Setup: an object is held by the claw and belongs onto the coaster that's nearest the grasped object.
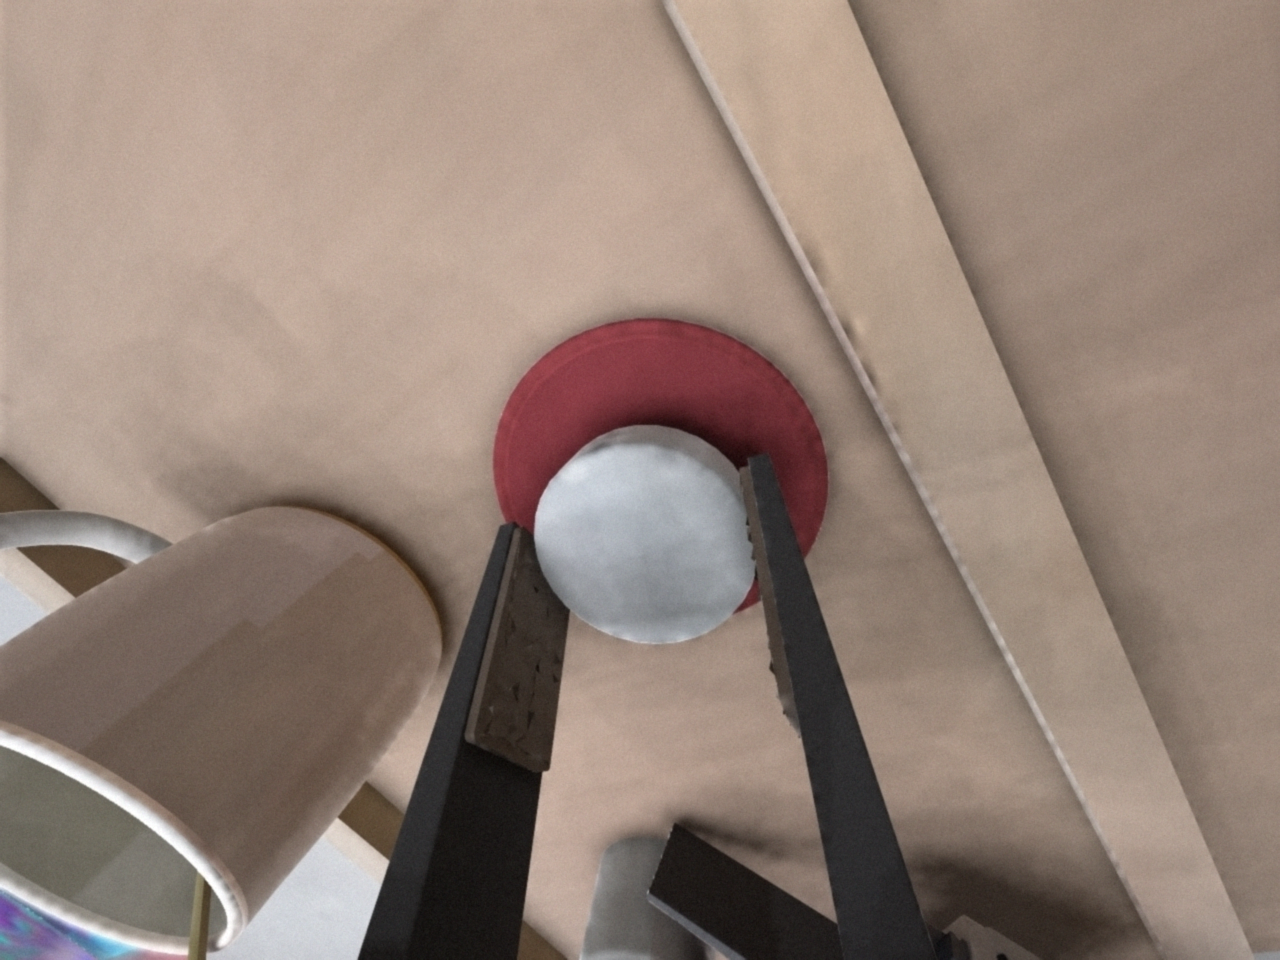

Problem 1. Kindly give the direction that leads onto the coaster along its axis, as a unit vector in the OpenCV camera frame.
[0.16, -0.42, 0.89]
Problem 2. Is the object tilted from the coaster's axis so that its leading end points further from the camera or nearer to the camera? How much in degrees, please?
further, 2.7°
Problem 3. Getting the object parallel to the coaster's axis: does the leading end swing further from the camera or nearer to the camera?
nearer
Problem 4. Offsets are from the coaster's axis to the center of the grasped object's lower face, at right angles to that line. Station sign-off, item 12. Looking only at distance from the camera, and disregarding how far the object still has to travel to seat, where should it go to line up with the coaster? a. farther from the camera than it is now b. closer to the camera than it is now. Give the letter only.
b
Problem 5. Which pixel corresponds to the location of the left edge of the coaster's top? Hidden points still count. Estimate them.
x=492, y=445
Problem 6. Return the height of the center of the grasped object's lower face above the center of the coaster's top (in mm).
11 mm
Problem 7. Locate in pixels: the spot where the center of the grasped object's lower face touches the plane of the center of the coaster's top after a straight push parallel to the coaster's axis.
x=658, y=500
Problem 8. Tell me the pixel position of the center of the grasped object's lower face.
x=652, y=521
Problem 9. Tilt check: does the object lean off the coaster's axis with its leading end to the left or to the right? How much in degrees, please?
right, 2.4°
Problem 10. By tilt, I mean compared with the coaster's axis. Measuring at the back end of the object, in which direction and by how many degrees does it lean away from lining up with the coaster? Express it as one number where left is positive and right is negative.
+2.4°
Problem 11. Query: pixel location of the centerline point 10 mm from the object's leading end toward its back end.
x=644, y=541
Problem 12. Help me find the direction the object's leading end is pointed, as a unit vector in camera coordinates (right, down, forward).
[0.19, -0.36, 0.91]
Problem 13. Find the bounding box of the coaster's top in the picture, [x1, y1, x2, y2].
[492, 317, 828, 625]
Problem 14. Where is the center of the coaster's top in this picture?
x=651, y=494
